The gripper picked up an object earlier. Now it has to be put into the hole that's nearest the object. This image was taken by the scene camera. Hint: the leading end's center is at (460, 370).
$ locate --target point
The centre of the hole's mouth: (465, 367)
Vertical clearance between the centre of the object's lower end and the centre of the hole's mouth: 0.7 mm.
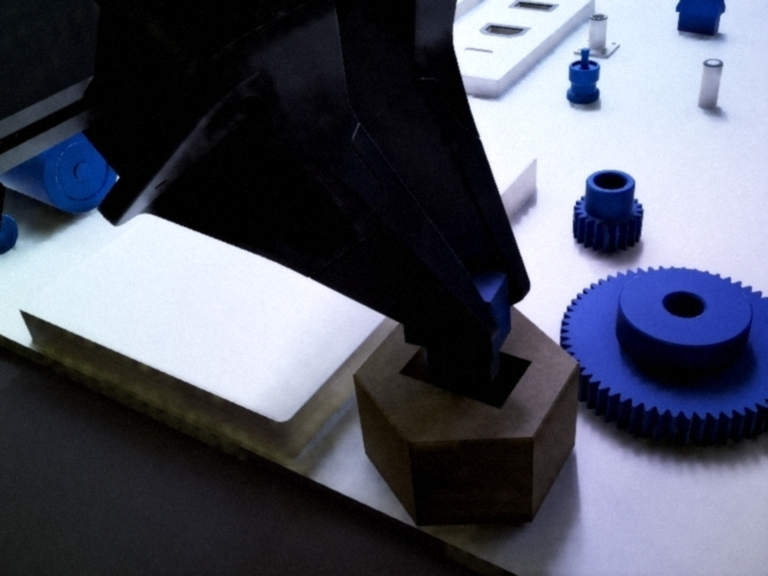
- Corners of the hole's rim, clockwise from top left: (434, 330), (532, 361), (500, 409), (398, 373)
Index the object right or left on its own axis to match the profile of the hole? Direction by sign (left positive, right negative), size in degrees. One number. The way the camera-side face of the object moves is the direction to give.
6
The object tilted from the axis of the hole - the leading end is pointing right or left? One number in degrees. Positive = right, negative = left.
1
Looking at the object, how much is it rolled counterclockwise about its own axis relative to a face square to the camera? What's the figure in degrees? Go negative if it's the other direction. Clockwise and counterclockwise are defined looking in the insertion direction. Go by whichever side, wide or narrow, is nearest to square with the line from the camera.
-25
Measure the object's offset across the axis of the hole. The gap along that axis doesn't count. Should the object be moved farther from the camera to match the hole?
Yes
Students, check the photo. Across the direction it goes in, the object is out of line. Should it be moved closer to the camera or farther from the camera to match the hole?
Farther
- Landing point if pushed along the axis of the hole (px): (460, 373)
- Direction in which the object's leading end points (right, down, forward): [0.11, 0.82, 0.56]
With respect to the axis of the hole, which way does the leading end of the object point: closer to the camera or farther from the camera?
Closer
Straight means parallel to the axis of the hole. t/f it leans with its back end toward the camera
false
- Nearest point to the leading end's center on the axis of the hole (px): (465, 365)
